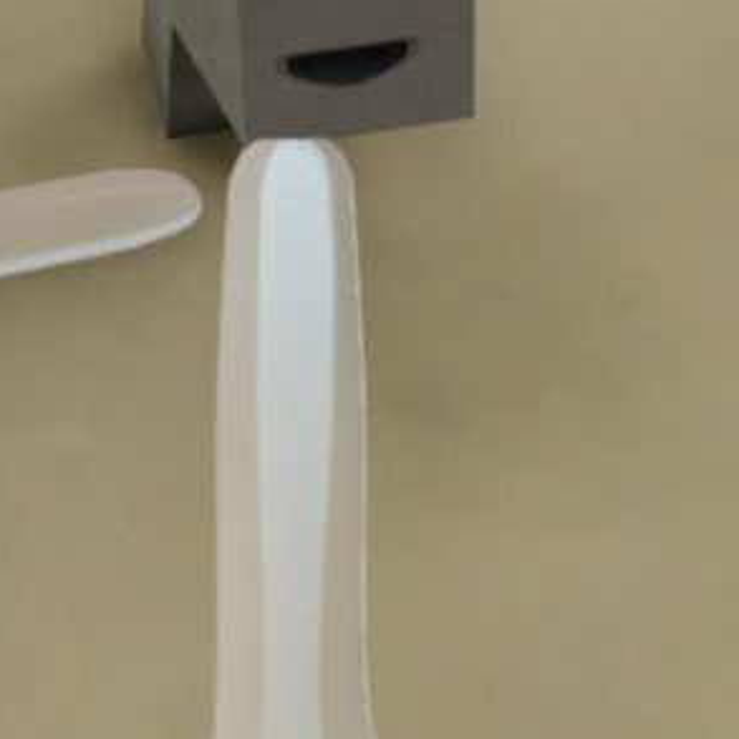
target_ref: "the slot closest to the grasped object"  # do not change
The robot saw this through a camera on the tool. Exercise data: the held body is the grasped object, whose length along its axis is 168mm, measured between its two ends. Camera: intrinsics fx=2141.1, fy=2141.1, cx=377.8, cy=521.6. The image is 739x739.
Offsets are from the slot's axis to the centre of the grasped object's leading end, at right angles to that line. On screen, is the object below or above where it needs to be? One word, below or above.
below

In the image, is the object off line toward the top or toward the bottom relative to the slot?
Toward the bottom

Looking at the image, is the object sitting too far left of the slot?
Yes

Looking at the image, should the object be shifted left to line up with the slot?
No

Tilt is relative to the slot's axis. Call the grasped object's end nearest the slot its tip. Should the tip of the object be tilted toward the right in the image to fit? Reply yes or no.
no

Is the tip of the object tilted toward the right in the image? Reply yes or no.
yes
